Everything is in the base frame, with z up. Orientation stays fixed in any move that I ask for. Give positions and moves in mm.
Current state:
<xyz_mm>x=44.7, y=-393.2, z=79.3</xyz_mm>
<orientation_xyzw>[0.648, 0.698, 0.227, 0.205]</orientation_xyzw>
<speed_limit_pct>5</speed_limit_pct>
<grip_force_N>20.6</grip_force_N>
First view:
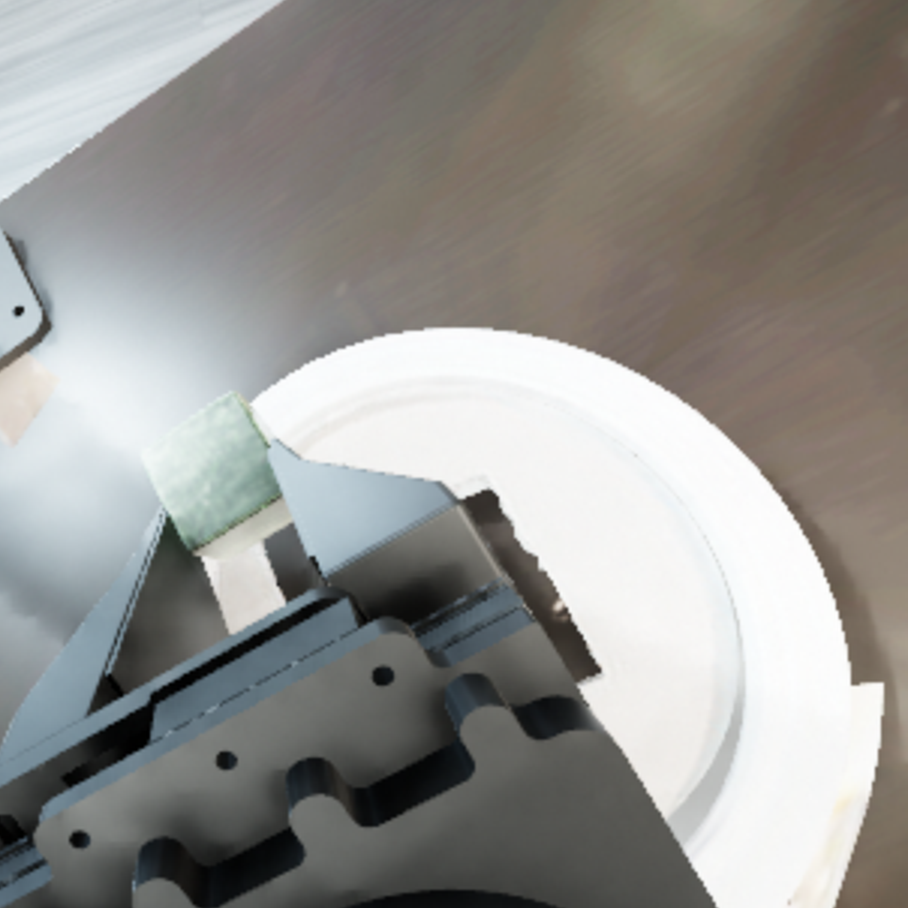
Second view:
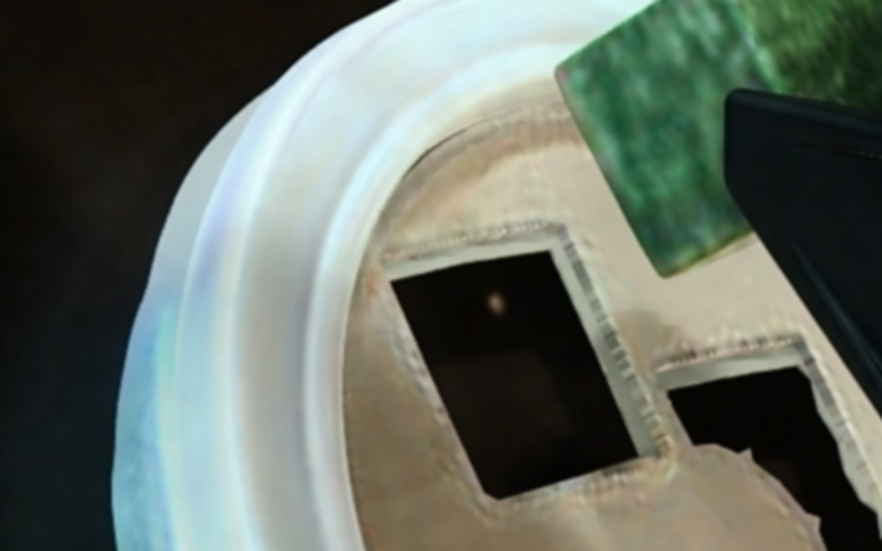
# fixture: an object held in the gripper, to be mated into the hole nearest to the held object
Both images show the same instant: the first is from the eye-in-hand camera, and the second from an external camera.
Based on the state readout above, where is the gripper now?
x=44.7, y=-393.2, z=79.3
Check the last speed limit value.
5%
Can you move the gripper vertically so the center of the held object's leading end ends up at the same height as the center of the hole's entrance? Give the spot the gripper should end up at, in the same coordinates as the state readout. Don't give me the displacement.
x=44.7, y=-393.2, z=38.2
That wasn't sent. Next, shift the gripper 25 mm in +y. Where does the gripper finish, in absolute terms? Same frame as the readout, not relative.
x=44.7, y=-368.2, z=79.3
